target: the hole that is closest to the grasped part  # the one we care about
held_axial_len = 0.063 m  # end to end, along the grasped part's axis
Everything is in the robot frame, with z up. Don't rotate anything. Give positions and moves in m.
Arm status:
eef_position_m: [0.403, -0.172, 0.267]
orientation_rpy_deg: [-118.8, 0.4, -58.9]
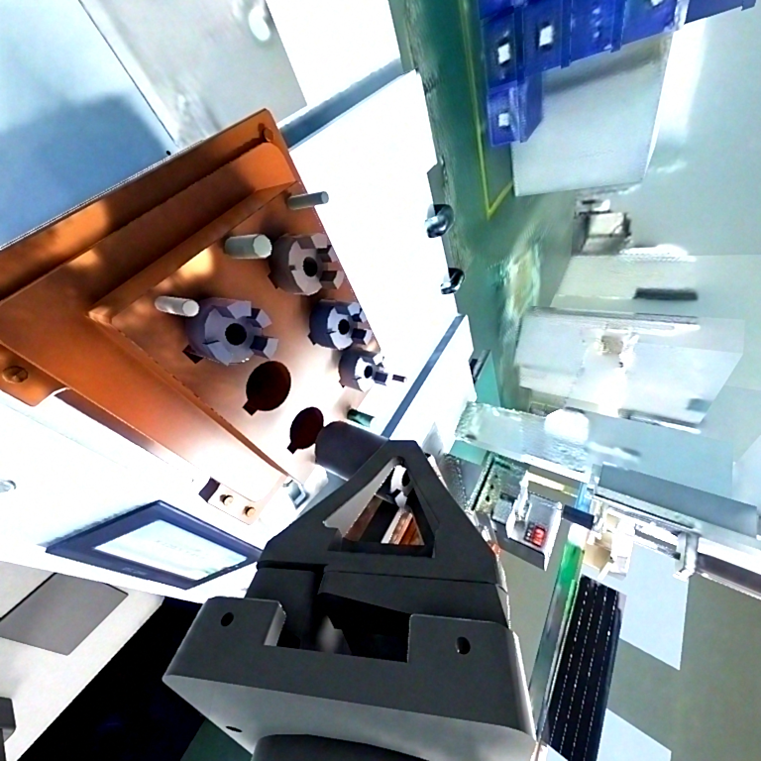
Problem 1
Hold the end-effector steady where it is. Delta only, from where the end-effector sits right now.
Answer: [0.000, 0.000, 0.000]
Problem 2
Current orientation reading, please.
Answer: [-118.8, 0.4, -58.9]
